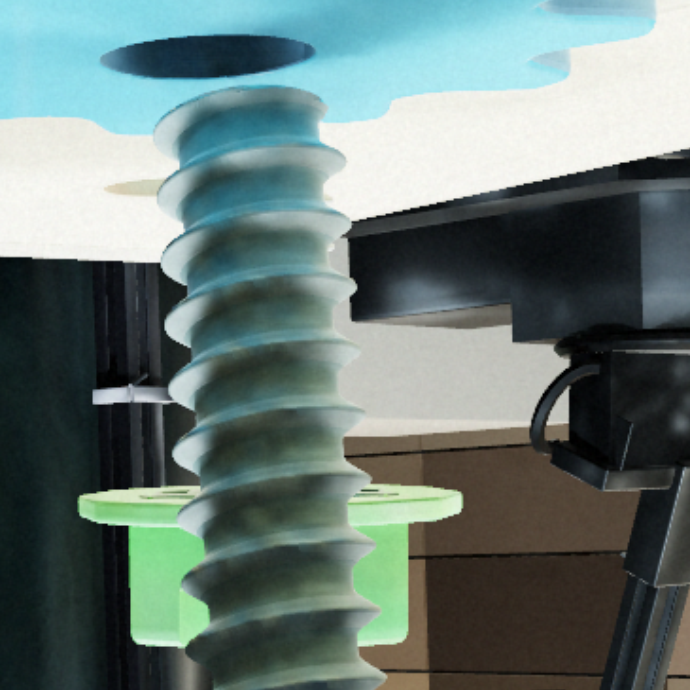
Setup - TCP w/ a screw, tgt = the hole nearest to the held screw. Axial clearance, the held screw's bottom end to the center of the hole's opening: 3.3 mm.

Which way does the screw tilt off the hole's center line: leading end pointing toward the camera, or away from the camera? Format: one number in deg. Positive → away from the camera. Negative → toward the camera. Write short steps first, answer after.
If it were straight, the screw would be seen about 80° from end-on
It's seen about 68° from end-on
Its back end leans 80 - 68 = 12° toward the camera, so its leading end points away from the camera
Answer: 12
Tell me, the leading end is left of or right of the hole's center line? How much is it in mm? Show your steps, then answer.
Leading end at [238, 110], hole at [207, 58]
Gap along the axis ≈ 3.3 mm
Pushed straight in, it lands at [236, 56]
Its miss has a component of 29.9 px right
Scale that way ≈ 16.22 px/mm
Offset = 29.9 / 16.22 = 1.8 mm
Answer: Right, 1.8 mm
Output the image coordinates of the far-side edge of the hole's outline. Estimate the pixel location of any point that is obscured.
[208, 79]
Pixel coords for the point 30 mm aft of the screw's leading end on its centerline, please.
[271, 587]
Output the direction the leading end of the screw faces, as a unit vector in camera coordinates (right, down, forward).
[-0.06, -0.99, 0.16]
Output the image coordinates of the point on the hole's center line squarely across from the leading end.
[208, 112]
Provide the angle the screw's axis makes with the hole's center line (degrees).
12°
